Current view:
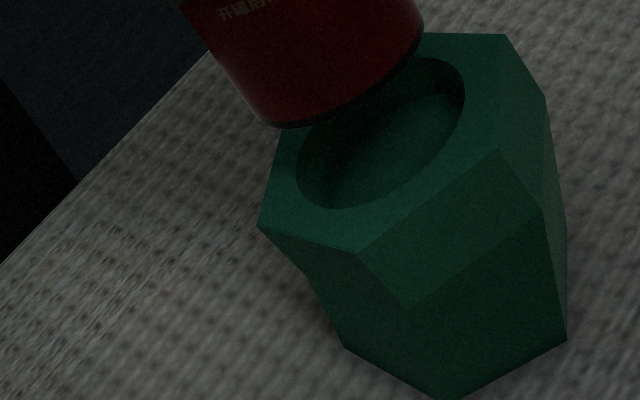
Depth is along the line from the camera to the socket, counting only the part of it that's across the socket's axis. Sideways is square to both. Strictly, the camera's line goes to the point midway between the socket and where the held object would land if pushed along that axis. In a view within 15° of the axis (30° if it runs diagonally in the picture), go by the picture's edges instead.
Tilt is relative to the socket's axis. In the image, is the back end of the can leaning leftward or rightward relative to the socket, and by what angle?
Rightward, 6.2°

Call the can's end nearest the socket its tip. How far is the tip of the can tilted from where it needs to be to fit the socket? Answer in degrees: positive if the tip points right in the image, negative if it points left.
-6.2°

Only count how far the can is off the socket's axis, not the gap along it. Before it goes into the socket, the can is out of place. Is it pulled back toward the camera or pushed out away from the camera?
Pushed out
